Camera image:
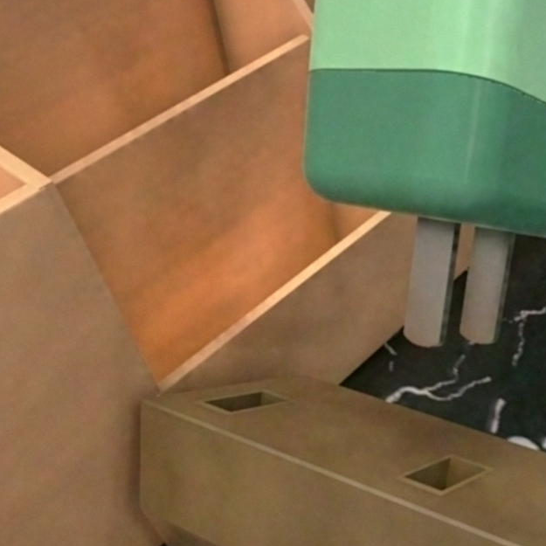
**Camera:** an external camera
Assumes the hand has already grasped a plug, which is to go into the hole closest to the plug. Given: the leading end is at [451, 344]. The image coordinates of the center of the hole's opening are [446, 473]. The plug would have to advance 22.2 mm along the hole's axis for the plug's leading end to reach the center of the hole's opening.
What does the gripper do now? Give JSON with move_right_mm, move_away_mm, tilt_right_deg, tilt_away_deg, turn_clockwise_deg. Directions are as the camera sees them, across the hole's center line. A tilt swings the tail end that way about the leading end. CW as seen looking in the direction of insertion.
{"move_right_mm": 2.5, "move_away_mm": 8.3, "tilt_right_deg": 1, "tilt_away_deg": -1, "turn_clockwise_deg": -8}
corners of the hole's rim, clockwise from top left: [402, 476], [450, 457], [486, 469], [441, 491]
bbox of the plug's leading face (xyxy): [401, 338, 497, 351]
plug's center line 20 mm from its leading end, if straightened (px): [476, 193]
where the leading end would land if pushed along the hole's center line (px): [427, 488]
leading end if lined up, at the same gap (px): [470, 337]
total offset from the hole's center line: 8.7 mm
